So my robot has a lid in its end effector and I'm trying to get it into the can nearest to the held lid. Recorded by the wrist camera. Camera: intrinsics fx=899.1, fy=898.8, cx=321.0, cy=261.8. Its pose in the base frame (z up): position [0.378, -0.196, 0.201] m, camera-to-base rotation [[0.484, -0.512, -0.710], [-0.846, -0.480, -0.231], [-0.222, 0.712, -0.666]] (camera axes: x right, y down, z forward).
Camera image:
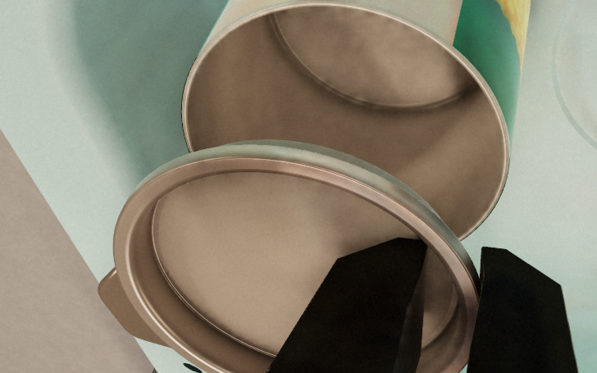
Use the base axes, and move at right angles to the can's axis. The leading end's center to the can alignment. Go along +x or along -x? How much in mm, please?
+x, 8 mm
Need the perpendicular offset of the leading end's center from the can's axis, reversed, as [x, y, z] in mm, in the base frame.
[7.7, 2.5, 0.0]
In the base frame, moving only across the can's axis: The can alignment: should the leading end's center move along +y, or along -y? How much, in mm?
+y, 3 mm
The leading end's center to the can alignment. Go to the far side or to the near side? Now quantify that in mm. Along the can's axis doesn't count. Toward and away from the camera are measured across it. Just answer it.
Near side, 8 mm
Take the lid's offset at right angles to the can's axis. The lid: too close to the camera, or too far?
Too far
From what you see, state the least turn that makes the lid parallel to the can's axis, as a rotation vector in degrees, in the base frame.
[0, 1, 0]
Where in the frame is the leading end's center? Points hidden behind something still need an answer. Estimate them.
(304,263)
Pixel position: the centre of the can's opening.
(340,150)
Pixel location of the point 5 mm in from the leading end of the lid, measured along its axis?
(297,284)
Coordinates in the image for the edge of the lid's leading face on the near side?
(342,148)
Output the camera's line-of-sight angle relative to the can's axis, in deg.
41 degrees
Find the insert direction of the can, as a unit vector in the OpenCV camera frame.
[0.22, -0.71, 0.67]
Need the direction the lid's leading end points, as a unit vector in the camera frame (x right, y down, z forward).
[0.23, -0.72, 0.66]
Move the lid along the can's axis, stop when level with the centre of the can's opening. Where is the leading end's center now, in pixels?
(331,182)
